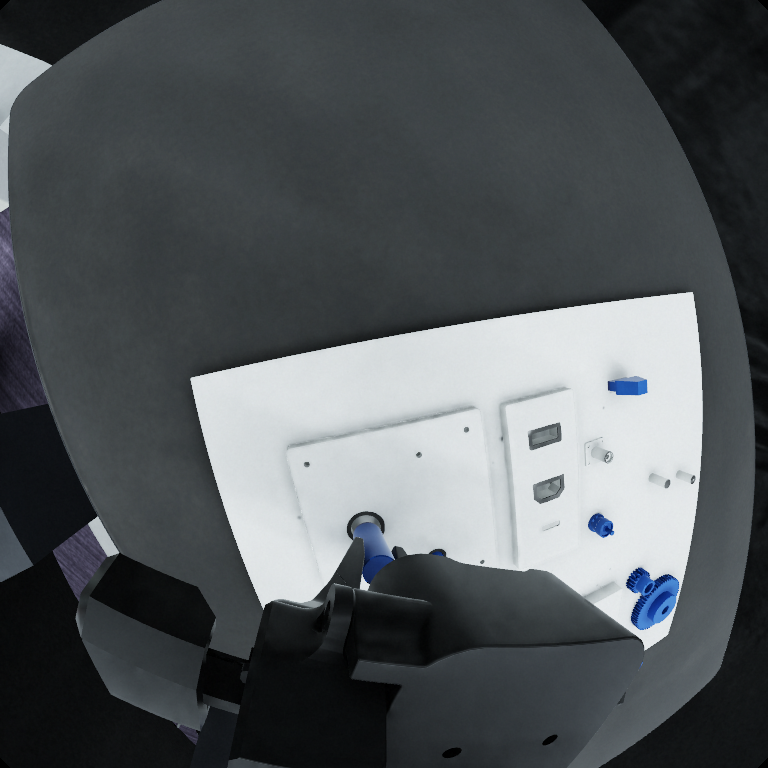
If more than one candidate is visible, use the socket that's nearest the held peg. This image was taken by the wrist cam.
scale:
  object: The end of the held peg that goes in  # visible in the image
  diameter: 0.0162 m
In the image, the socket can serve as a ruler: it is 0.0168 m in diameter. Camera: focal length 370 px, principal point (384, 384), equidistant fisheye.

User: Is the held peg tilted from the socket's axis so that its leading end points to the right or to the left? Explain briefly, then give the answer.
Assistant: Leading end at (367, 535)
30 mm back along its center line: (374, 554)
If it were straight, that would be at (372, 562)
The difference has a component of 3.4 px to the right
At about 2.04 px/mm, that's 3.4 / 2.04 = 1.7 mm
Its tail end leans asin(1.7 / 30) = 3° that way, so its leading end points to the left
Final answer: Left
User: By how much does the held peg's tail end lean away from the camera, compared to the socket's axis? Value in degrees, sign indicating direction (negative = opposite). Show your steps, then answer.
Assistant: Leading end at (367, 535)
30 mm back along its center line: (374, 554)
If it were straight, that would be at (372, 562)
The difference has a component of 7.1 px nearer to the camera
At about 1.67 px/mm, that's 7.1 / 1.67 = 4.3 mm
Its tail end leans asin(4.3 / 30) = 8° that way, so its leading end points further from the camera
Final answer: -8
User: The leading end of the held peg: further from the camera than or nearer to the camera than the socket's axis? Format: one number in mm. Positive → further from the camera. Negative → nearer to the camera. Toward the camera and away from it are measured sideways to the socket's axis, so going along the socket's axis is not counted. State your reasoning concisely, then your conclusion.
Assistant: Leading end at (367, 535), socket at (365, 528)
Gap along the axis ≈ 4.0 mm
Pushed straight in, it lands at (366, 531)
Its miss has a component of 3.5 px further from the camera
Scale that way ≈ 1.51 px/mm
Offset = 3.5 / 1.51 = 2.3 mm
Final answer: 2.3
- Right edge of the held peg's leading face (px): (381, 532)
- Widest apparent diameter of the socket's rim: 30 px
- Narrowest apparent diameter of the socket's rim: 26 px
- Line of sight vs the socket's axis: 27°
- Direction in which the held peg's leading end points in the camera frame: [-0.16, 0.07, 0.98]
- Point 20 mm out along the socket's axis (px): (369, 545)
